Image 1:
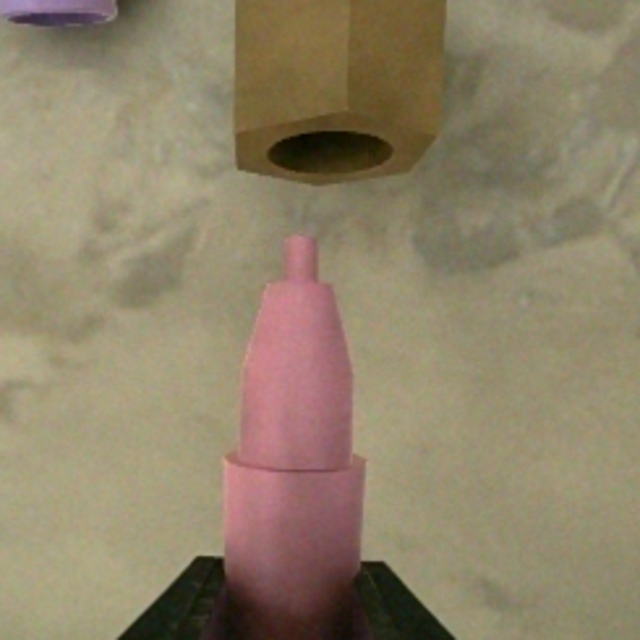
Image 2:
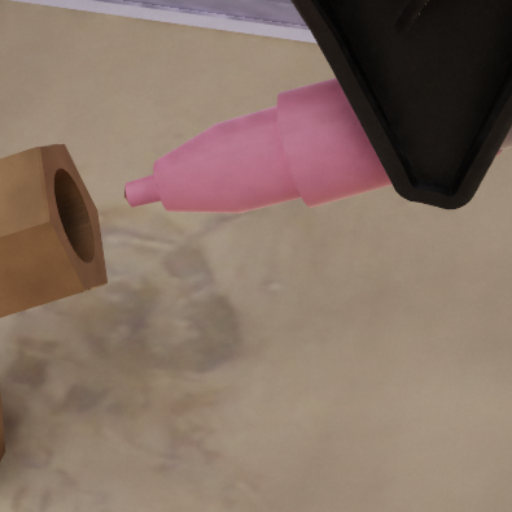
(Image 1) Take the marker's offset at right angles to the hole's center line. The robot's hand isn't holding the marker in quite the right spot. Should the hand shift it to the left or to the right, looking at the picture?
It should shift it to the right.

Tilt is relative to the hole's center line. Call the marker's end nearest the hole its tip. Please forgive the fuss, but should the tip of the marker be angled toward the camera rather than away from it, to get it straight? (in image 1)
No

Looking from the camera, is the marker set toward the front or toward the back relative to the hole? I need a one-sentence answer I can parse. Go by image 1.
It is set toward the front.

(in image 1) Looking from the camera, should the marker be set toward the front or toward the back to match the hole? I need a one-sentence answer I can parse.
It should be set toward the back.

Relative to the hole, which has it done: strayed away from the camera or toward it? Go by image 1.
toward
